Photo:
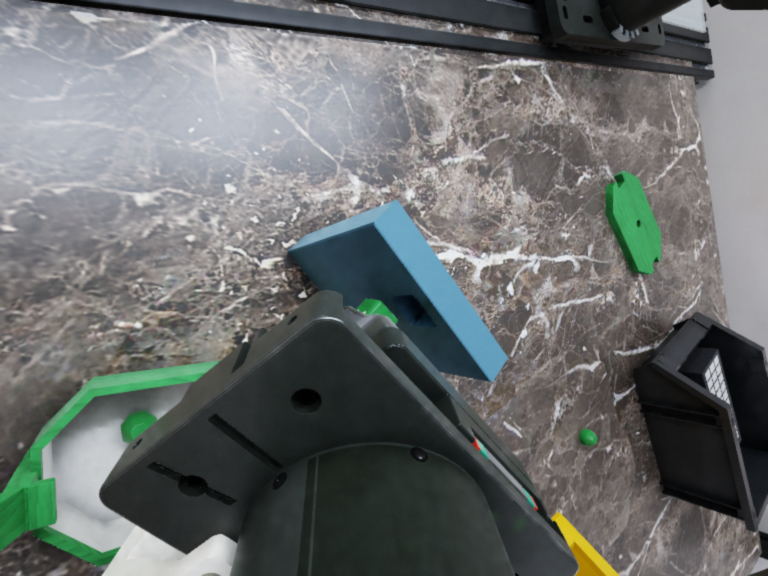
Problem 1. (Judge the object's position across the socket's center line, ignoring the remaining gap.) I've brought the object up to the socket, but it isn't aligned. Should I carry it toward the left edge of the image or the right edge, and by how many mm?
The right edge, 11 mm
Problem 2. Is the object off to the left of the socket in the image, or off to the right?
It's off to the left.
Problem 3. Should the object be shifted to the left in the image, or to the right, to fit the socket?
It should be shifted to the right.
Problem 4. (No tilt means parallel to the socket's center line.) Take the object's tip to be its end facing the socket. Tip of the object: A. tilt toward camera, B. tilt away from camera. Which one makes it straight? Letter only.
B
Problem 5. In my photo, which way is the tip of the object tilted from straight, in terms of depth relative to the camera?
Toward the camera
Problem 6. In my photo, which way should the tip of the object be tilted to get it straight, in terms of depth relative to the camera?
Away from the camera
